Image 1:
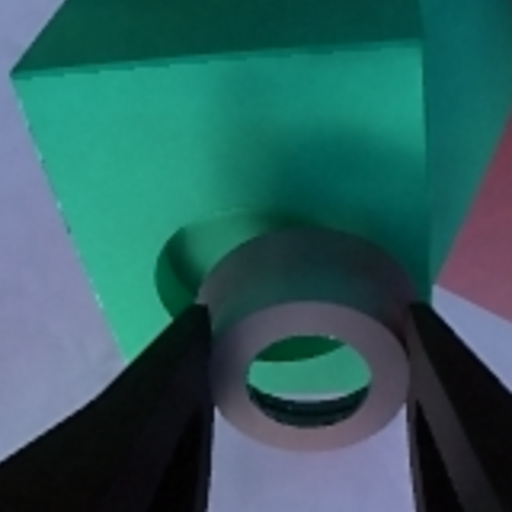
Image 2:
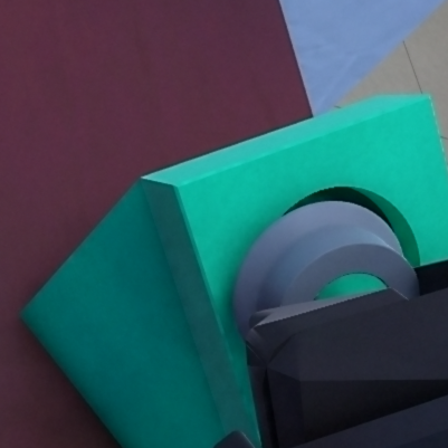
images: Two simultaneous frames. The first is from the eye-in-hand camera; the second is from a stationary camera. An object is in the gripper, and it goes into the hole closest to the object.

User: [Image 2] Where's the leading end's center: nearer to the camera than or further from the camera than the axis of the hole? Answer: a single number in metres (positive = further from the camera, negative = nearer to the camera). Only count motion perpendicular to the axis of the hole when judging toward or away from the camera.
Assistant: -0.007

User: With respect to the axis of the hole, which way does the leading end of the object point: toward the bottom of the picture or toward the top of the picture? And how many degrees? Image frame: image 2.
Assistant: Up, 12°

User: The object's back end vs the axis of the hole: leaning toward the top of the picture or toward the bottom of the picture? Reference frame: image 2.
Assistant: Down

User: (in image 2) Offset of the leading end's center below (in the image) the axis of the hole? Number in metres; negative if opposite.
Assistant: 0.004

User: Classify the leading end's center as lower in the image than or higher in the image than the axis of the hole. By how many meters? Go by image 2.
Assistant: Lower, 0.004 m
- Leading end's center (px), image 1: [308, 324]
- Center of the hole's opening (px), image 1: [264, 293]
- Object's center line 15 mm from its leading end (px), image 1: [308, 383]
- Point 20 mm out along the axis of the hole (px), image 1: [252, 386]
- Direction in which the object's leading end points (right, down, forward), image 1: [-0.03, -0.38, 0.92]
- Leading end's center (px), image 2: [320, 289]
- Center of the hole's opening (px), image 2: [341, 277]
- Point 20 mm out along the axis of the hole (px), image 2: [386, 292]
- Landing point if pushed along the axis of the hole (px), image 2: [308, 284]
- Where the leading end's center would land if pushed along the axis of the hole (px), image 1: [310, 297]

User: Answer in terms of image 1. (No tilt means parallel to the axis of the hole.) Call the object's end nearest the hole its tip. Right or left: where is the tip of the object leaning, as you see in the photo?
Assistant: left

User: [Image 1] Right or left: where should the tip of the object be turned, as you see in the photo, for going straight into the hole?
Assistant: right
